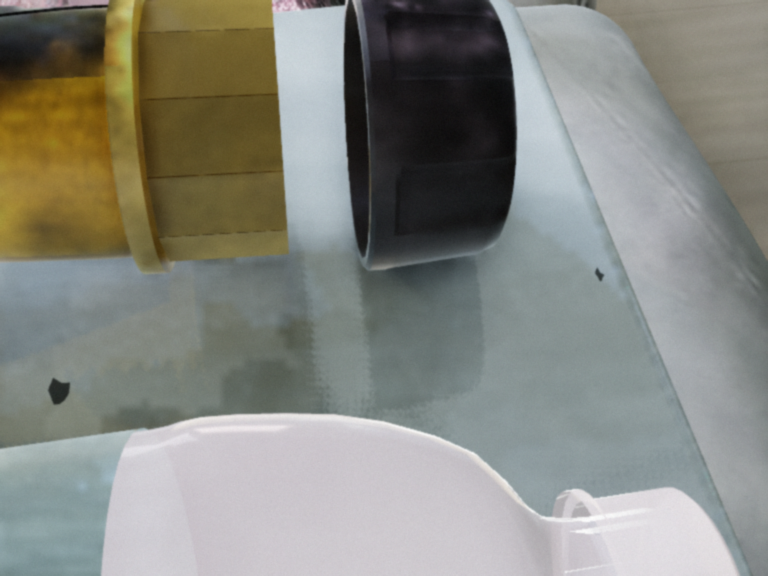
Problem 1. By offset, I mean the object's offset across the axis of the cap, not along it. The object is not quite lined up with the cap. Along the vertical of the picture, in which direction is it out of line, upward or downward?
Upward
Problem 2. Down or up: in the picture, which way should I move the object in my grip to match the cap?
down
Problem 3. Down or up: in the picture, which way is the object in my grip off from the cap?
up
